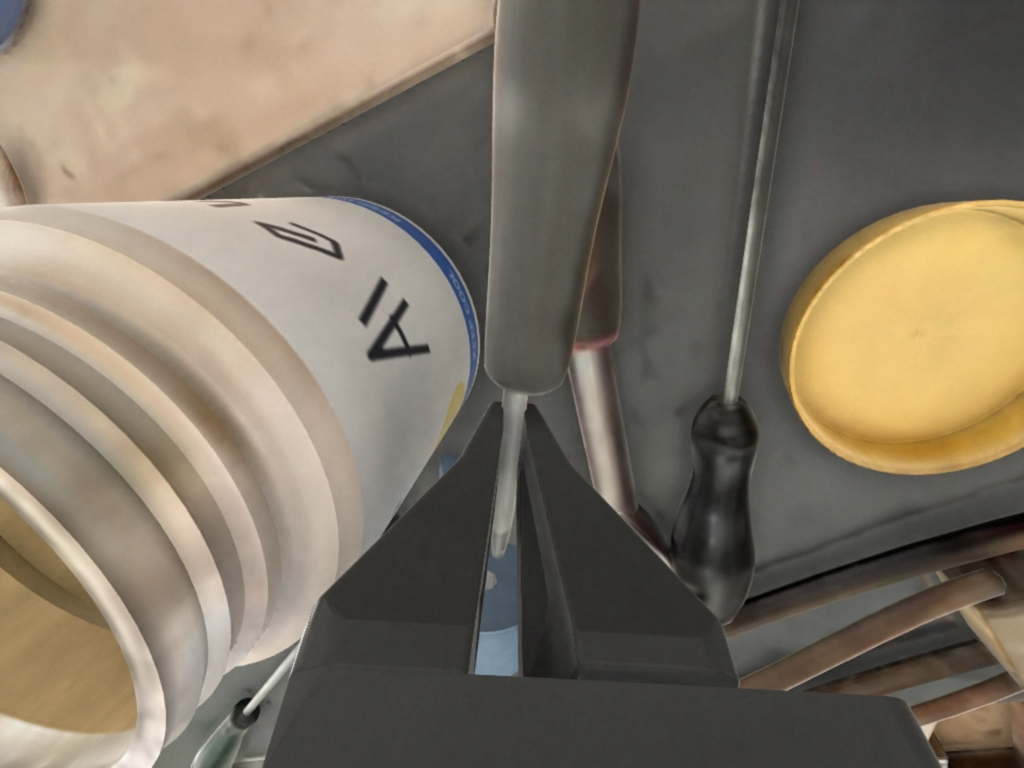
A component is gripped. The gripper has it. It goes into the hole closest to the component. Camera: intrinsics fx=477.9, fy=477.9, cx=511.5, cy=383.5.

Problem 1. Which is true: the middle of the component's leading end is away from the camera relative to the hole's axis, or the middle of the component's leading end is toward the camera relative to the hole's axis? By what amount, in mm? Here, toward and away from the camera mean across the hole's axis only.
away, 1.8 mm
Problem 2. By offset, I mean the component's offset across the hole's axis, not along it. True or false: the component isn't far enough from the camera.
False
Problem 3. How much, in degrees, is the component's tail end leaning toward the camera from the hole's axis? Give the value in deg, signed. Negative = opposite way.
7
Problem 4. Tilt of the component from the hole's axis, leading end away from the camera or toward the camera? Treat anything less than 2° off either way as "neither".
away
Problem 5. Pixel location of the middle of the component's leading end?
(497,554)
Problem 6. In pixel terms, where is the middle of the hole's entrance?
(483,579)
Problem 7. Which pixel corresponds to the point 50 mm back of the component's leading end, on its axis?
(513,425)
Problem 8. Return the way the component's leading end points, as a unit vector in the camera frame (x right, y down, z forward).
[-0.09, 0.86, 0.50]
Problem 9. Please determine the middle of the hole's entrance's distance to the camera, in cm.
16.5 cm
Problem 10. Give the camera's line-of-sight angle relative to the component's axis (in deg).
40°
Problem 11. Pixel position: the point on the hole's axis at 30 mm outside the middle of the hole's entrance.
(491,503)
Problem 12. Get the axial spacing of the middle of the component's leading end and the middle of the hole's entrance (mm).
9.1 mm
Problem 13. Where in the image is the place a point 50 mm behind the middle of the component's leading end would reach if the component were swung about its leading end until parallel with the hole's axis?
(513,414)
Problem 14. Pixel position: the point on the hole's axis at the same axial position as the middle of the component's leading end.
(485,557)
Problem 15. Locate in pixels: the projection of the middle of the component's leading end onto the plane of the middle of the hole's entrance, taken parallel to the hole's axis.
(495,576)
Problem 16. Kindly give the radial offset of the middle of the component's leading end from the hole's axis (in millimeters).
4.0 mm
